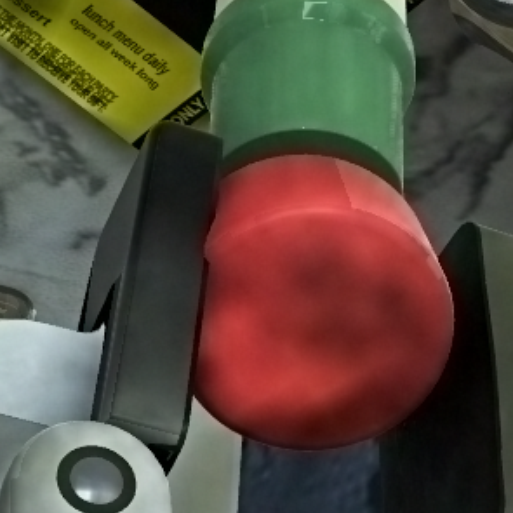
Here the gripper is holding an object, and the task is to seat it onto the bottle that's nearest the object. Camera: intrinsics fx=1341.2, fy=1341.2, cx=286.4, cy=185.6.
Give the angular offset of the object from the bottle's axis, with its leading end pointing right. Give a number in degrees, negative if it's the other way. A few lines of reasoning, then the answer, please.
Leading end at (300, 274)
10 mm back along its center line: (311, 321)
If it were straight, that would be at (299, 356)
The difference has a component of 11.6 px right
At about 10.68 px/mm, that's 11.6 / 10.68 = 1.1 mm
Its rear end leans asin(1.1 / 10) = 6° that way, so its leading end points left
Answer: -6
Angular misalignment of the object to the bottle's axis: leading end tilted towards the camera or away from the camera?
away
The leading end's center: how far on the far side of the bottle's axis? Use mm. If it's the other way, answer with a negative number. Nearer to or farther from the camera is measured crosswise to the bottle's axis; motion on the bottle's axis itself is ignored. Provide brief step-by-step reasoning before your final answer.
Leading end at (300, 274), bottle at (304, 200)
Gap along the axis ≈ 10.3 mm
Pushed straight on, it lands at (301, 199)
Its miss has a component of 1.8 px towards the camera
Scale that way ≈ 6.49 px/mm
Offset = 1.8 / 6.49 = 0.3 mm
Answer: -0.3
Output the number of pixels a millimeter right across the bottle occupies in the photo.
9.5
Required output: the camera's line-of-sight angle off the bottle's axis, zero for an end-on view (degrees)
47°
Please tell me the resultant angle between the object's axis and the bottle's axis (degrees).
25°
